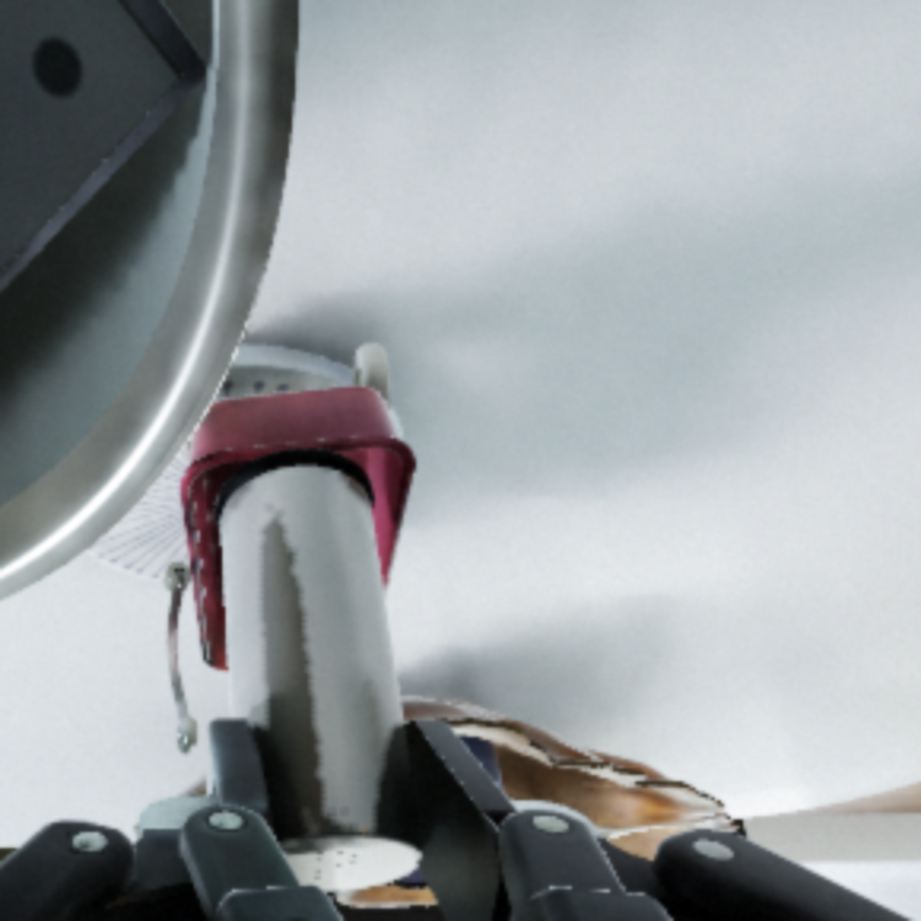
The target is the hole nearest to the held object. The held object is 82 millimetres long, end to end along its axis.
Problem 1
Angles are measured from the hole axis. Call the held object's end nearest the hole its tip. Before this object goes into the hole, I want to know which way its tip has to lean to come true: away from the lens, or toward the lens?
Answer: Toward the lens
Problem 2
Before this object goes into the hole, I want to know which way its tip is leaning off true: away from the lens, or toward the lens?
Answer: Away from the lens
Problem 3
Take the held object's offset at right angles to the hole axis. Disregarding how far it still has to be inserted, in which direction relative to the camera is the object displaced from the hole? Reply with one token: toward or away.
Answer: toward
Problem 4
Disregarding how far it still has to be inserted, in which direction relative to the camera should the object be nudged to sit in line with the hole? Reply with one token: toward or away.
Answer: away
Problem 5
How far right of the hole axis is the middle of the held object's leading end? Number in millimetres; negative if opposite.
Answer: 2.1
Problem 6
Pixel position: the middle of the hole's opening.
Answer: (292,579)
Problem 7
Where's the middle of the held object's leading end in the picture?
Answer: (293,502)
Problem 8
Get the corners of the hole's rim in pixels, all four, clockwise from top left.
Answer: (188,466), (411,446), (364,659), (212,669)
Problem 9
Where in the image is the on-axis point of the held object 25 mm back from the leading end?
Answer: (302,597)
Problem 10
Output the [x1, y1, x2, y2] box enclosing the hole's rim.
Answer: [188, 446, 411, 669]
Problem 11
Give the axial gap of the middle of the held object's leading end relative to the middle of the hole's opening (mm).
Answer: 1.7
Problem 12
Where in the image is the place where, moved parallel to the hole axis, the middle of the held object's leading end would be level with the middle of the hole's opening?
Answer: (292,495)
